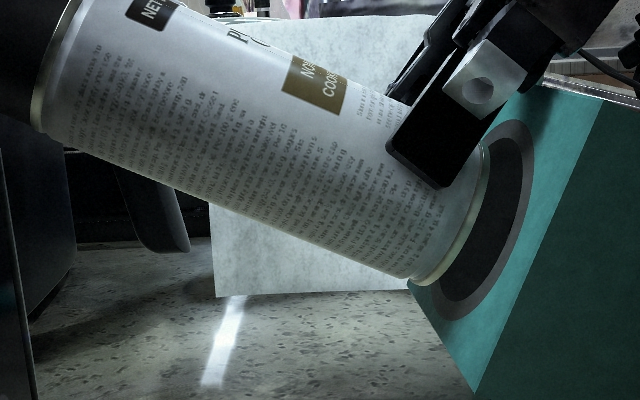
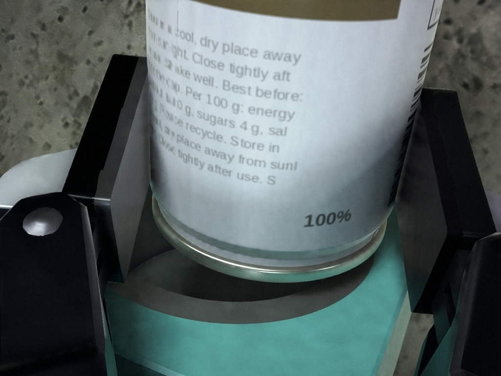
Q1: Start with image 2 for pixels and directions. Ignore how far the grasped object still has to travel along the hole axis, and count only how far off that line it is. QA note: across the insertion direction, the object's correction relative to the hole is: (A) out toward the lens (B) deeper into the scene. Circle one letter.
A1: B
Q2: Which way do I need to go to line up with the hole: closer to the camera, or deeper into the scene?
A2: Deeper into the scene.
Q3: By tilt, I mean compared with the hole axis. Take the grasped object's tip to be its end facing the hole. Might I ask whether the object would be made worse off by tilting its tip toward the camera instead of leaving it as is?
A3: No
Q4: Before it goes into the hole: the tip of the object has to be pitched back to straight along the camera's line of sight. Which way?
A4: Toward the lens
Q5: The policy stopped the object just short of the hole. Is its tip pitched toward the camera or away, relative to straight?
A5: Its tip is pitched away from the camera.
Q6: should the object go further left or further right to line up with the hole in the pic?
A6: further left
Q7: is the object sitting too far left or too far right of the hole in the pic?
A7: too far right
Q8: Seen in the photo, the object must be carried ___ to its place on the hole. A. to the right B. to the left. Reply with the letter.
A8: B
